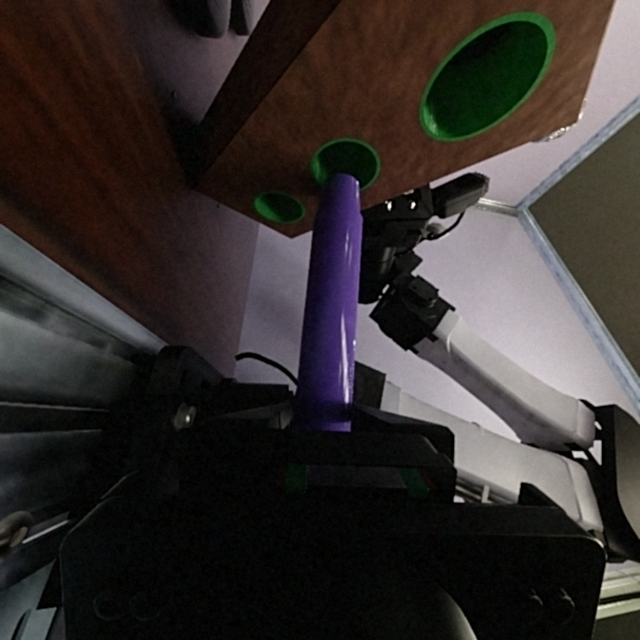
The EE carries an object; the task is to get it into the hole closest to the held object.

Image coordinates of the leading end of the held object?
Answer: (340, 186)
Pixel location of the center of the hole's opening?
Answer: (344, 170)
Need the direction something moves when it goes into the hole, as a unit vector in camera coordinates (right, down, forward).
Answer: [0.06, -0.99, 0.08]
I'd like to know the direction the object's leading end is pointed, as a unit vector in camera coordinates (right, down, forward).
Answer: [0.08, -0.99, 0.07]
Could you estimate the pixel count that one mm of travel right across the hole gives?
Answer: 1.7
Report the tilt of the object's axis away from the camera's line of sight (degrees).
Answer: 53°
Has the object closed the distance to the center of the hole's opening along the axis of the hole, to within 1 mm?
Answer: yes
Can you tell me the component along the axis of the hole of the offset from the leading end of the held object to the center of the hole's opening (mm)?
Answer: 0.9 mm
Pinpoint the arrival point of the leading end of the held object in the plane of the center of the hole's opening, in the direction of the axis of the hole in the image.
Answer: (340, 185)
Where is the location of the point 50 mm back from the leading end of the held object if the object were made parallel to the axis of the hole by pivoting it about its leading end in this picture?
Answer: (336, 260)
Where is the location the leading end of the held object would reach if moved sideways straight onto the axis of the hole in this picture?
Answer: (344, 172)
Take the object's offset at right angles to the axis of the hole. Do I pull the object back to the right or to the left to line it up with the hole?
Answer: right
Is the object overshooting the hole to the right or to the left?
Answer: left
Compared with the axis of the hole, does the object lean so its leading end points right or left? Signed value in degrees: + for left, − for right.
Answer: -1
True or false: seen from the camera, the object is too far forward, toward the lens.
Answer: False
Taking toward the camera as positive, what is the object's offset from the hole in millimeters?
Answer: -11.9 mm
